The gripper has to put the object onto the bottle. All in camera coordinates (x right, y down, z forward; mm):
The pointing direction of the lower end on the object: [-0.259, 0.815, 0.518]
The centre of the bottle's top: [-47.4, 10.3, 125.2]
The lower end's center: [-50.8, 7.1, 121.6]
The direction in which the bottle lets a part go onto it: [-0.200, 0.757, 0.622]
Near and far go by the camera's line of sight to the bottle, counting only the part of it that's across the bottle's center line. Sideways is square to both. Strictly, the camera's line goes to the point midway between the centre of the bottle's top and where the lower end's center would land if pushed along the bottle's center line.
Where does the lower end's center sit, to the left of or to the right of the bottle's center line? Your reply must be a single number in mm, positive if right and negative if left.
-4
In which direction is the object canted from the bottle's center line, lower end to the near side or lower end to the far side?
Near side
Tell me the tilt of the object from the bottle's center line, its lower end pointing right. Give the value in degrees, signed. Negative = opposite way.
-6
